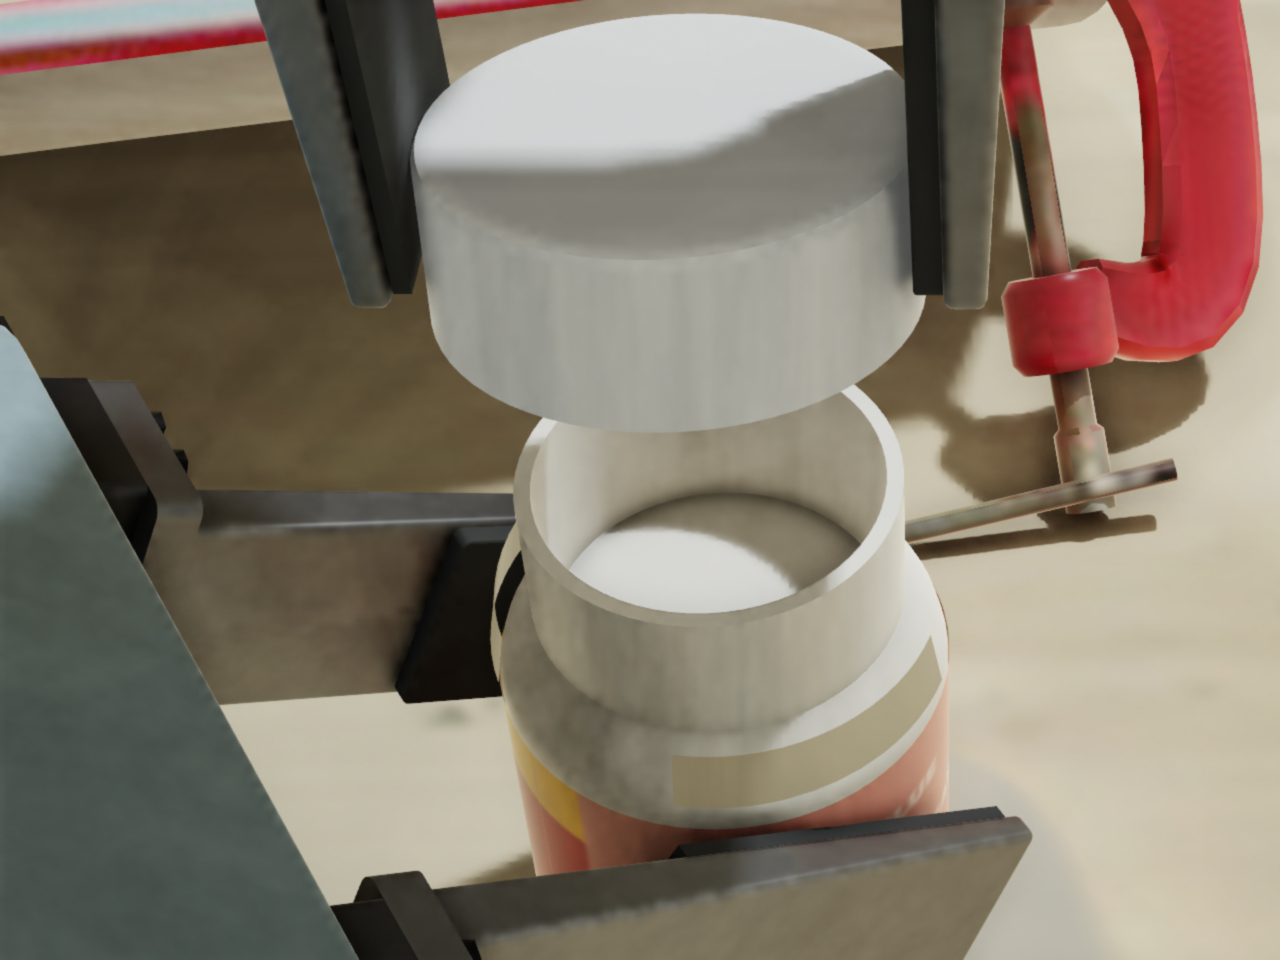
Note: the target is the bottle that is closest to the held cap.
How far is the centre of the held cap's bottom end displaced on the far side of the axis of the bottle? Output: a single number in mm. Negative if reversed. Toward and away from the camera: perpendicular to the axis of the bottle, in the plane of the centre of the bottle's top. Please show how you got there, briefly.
Leading end at [677, 290], bottle at [707, 476]
Gap along the axis ≈ 38.0 mm
Pushed straight on, it lands at [703, 532]
Its miss has a component of 54.7 px closer to the camera
Scale that way ≈ 6.2 px/mm
Offset = 54.7 / 6.2 = 8.8 mm
=> -8.8
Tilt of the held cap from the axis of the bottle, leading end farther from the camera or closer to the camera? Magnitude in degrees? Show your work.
Leading end at [677, 290]
10 mm back along its center line: [671, 208]
If it were straight, that would be at [669, 218]
The difference has a component of 11.1 px farther from the camera
At about 6.3 px/mm, that's 11.1 / 6.3 = 1.8 mm
Its back end leans asin(1.8 / 10) = 10° that way, so its leading end points closer to the camera
=> 10° closer
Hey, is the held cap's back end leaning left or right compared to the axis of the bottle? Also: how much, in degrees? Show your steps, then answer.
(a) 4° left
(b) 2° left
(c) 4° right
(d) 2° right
Leading end at [677, 290]
10 mm back along its center line: [671, 208]
If it were straight, that would be at [669, 218]
The difference has a component of 3.2 px right
At about 9.68 px/mm, that's 3.2 / 9.68 = 0.3 mm
Its back end leans asin(0.3 / 10) = 2° that way, so its leading end points left
=> d
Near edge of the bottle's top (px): [723, 626]
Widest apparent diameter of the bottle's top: 393 px
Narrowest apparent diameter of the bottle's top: 283 px
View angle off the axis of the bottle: 44°
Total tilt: 10°
